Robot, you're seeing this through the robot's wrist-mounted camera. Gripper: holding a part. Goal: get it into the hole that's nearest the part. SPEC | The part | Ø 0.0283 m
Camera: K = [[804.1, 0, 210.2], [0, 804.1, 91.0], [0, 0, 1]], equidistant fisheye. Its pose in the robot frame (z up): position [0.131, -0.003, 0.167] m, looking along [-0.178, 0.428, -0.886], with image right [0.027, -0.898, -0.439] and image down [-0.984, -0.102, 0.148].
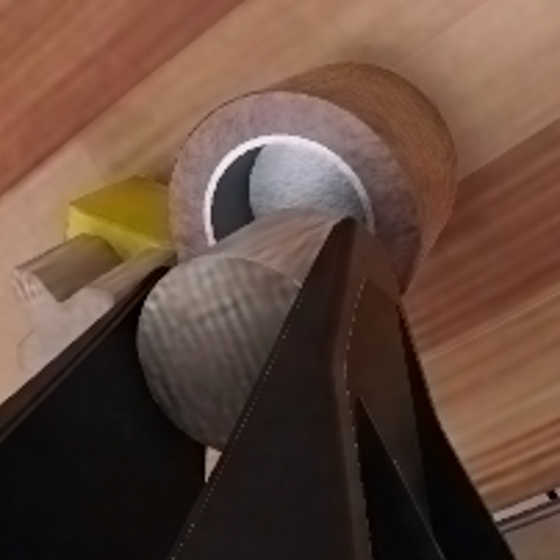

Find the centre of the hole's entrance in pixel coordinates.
x=286, y=224

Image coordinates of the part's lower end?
x=305, y=292

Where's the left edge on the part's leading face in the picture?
x=224, y=278

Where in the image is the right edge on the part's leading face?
x=392, y=305

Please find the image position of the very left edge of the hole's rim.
x=210, y=213

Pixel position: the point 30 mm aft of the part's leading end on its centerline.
x=233, y=361

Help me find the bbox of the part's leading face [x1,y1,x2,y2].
[224, 206, 392, 373]

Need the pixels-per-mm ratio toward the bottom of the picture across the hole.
5.3

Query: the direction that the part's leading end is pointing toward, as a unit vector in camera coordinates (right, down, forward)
[0.41, -0.07, 0.91]

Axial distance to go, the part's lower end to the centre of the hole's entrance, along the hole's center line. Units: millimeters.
14.1 mm

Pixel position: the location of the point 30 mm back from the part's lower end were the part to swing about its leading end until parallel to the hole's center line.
x=226, y=377

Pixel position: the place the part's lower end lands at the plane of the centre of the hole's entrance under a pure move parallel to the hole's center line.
x=333, y=262

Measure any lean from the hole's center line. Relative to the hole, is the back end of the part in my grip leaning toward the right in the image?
Yes

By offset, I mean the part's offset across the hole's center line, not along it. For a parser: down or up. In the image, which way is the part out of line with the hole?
down

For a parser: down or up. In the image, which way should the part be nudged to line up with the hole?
up

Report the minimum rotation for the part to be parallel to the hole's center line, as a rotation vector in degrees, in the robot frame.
[-2, -5, 0]

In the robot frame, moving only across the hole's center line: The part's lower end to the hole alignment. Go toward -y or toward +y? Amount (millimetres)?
+y, 9.1 mm

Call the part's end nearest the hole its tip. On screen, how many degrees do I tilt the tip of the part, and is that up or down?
5°, up

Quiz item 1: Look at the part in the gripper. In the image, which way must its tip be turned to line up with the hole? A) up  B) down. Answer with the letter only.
A

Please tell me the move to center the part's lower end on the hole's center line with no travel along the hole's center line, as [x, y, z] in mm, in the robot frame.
[5.5, 9.1, 0.0]

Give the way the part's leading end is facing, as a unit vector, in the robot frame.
[-0.09, 0.03, -1.00]

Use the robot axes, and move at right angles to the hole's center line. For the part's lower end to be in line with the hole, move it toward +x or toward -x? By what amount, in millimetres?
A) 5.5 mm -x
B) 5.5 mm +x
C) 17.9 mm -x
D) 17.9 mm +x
B

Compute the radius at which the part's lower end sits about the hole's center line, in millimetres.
10.7 mm
